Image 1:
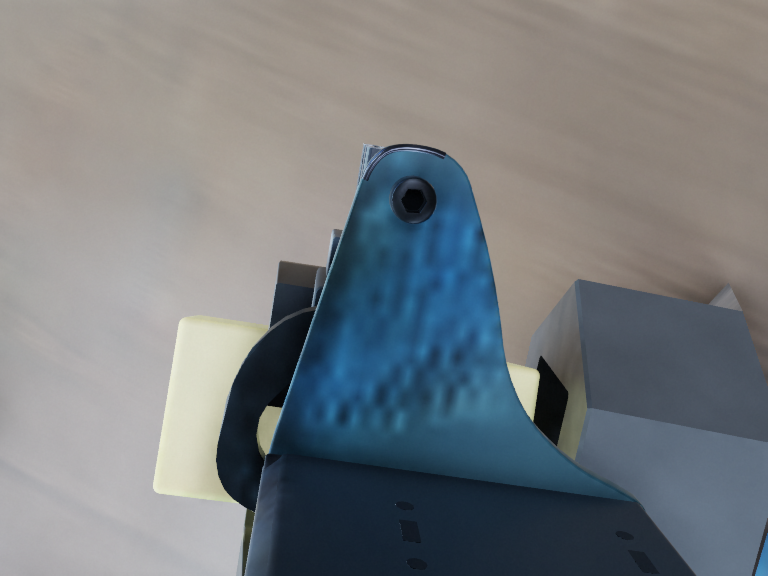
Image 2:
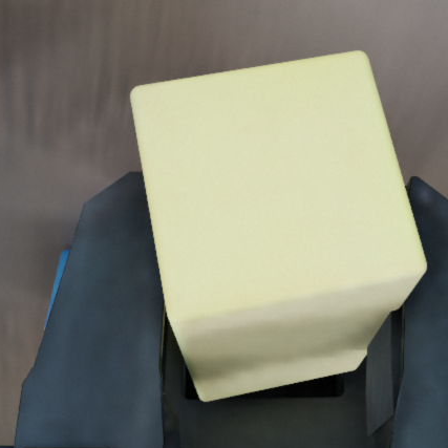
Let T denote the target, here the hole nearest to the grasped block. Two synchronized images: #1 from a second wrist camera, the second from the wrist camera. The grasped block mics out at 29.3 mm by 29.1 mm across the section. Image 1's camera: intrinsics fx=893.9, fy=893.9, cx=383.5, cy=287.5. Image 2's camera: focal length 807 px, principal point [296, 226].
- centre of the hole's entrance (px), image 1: [535, 448]
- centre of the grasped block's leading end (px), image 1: [508, 441]
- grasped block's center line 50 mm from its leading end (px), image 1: [240, 404]
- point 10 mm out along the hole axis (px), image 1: [483, 438]
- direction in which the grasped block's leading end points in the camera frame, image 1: [0.98, 0.15, 0.12]
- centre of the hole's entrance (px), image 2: [262, 320]
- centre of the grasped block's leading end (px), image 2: [264, 309]
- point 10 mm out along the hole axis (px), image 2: [264, 301]
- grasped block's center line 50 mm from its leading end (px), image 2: [271, 211]
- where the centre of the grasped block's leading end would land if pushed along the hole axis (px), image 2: [263, 318]
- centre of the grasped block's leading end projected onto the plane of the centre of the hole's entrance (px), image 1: [535, 447]

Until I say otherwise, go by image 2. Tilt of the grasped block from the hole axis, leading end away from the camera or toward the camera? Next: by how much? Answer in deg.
away, 6°

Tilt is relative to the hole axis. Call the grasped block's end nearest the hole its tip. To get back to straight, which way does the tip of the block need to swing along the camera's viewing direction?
Toward the camera

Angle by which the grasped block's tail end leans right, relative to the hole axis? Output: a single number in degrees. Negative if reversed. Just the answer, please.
-1

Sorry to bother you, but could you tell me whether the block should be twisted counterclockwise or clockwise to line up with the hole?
Clockwise

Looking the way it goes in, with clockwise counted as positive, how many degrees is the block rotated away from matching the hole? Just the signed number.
-11

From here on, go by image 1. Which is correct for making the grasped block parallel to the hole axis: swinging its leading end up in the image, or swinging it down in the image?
down

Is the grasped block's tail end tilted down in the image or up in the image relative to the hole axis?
down
